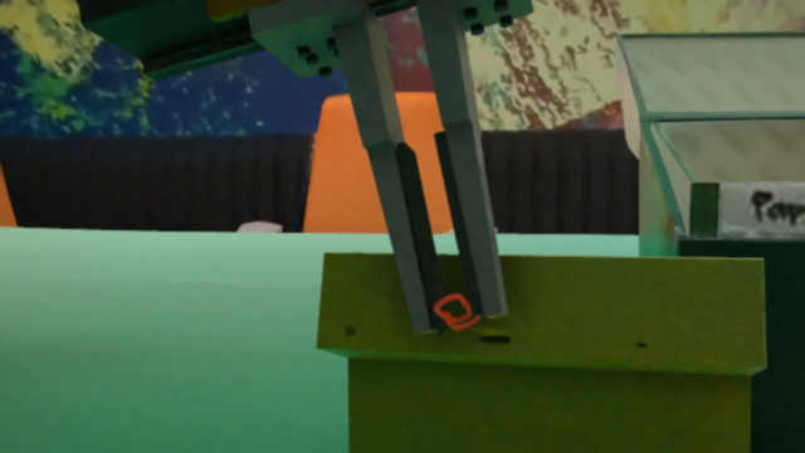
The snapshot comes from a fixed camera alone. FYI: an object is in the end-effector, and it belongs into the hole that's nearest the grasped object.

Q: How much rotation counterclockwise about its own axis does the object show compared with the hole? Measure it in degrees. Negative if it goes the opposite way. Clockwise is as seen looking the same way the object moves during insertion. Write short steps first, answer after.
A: Across its leading end, its midline runs from (459, 329) to (479, 319)
Matched to the hole, that would run from (457, 324) to (480, 325)
So it's rolled about 29° counterclockwise
=> 29

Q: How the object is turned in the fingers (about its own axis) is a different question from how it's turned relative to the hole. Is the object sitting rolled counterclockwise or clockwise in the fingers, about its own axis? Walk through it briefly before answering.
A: Across its leading end, its midline runs from (459, 329) to (479, 319)
Square in the fingers, that would run from (458, 327) to (480, 322)
So it's rolled about 15° counterclockwise
=> Counterclockwise

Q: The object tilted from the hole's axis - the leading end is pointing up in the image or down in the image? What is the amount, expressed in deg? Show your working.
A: Leading end at (469, 324)
20 mm back along its center line: (453, 306)
If it were straight, that would be at (454, 314)
The difference has a component of 7.8 px up in the image
At about 4.27 px/mm, that's 7.8 / 4.27 = 1.8 mm
Its back end leans asin(1.8 / 20) = 5° that way, so its leading end points down in the image
=> Down, 5 degrees

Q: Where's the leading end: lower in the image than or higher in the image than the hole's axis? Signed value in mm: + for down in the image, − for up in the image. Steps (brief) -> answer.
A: Leading end at (469, 324), hole at (490, 335)
Gap along the axis ≈ 5.9 mm
Pushed straight in, it lands at (473, 327)
Its miss has a component of 8.8 px up in the image
Scale that way ≈ 3.87 px/mm
Offset = 8.8 / 3.87 = 2.3 mm
=> -2.3

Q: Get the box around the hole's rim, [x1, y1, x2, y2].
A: [469, 328, 511, 343]

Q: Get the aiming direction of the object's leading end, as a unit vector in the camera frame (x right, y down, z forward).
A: [0.25, 0.31, 0.92]
